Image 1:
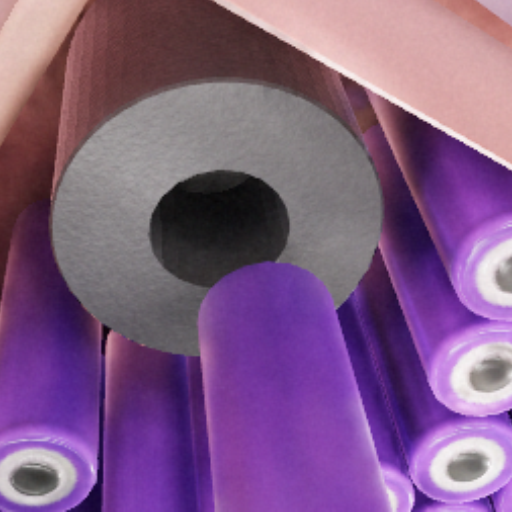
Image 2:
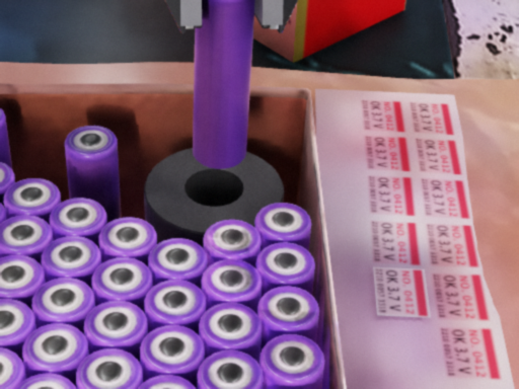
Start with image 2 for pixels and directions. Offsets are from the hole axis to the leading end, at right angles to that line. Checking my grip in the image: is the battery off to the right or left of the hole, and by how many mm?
Right, 1.5 mm
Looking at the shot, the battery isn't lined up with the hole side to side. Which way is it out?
Right
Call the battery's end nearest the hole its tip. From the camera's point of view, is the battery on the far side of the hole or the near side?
The near side
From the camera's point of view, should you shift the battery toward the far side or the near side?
The far side
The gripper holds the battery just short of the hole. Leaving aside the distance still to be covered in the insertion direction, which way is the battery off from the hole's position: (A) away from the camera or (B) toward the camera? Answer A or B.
B
